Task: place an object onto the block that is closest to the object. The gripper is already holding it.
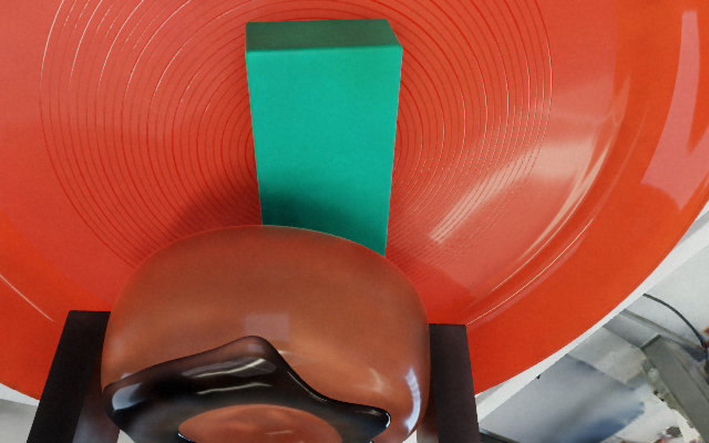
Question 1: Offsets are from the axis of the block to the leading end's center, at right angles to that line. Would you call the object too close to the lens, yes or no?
No

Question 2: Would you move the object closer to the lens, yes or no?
Yes

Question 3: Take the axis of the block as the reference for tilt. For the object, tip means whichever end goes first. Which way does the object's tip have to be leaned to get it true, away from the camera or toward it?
Away

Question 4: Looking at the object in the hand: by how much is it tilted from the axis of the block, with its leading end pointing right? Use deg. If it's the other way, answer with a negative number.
10

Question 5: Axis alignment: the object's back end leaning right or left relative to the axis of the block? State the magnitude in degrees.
Left, 10°

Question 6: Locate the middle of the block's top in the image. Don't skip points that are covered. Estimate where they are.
(326, 189)

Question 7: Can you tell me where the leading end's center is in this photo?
(278, 307)

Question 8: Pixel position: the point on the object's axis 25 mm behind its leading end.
(266, 431)

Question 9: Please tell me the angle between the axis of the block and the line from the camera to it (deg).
37°

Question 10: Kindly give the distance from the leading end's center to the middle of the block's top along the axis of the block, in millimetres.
15.2 mm

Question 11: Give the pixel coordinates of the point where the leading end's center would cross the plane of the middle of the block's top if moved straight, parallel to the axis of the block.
(274, 257)

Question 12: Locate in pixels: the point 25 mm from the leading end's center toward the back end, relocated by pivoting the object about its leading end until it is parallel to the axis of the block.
(286, 415)
